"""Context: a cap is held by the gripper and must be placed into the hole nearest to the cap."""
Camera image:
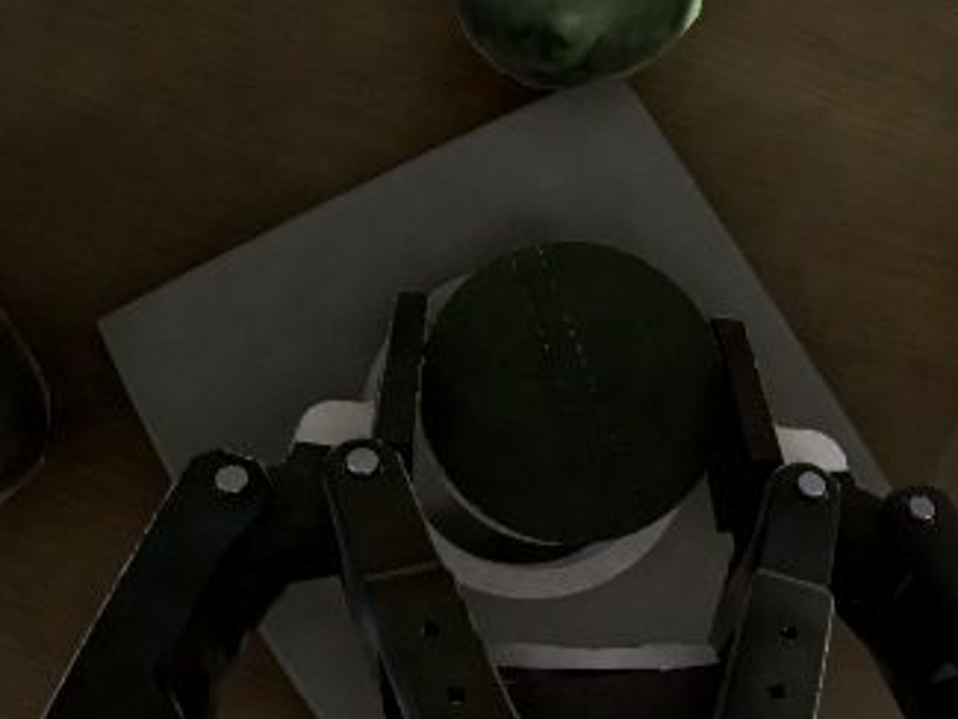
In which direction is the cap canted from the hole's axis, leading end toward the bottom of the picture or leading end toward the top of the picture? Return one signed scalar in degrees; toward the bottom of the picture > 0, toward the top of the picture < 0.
3

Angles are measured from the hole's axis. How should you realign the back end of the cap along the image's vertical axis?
Tilt it down

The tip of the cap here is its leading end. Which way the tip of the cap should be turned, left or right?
It should be turned to the left.

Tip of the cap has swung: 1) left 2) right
2

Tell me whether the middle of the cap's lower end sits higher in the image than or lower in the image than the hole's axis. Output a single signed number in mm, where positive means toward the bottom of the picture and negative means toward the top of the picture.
-4.2
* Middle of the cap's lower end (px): (560, 407)
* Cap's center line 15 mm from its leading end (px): (571, 394)
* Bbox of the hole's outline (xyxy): [390, 291, 668, 570]
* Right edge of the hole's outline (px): (668, 432)
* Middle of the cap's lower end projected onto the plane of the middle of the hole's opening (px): (554, 409)
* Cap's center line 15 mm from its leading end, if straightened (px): (578, 398)
